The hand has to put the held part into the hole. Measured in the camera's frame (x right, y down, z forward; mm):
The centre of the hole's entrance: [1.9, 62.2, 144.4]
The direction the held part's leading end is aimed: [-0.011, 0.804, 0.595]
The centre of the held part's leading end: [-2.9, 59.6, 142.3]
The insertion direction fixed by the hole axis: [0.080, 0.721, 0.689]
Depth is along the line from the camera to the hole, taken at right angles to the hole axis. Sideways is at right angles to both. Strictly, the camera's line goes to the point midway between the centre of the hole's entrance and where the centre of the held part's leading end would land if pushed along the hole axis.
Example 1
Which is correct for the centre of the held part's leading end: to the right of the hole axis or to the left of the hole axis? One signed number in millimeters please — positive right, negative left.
-4

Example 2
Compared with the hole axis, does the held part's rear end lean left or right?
right

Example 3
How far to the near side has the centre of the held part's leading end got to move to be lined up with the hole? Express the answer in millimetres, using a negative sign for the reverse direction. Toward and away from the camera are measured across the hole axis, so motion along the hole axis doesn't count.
1

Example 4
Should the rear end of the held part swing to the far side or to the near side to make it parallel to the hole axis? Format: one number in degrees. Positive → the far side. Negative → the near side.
-6
